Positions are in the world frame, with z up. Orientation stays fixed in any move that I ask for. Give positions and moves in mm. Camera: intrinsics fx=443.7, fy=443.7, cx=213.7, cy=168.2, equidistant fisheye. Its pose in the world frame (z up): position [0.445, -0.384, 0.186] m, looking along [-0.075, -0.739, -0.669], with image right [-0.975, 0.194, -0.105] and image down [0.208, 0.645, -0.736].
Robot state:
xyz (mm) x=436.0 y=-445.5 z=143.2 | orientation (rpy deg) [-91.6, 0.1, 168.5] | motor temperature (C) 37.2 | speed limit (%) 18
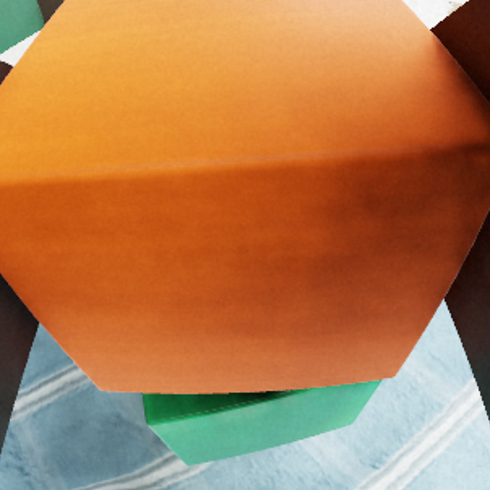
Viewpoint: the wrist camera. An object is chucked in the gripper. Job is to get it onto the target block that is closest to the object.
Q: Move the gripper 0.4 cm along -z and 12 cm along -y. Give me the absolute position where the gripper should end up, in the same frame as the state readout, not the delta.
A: x=436.0 y=-565.5 z=139.2
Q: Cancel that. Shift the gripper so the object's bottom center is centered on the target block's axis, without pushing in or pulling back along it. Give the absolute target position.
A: x=435.8 y=-447.5 z=143.2
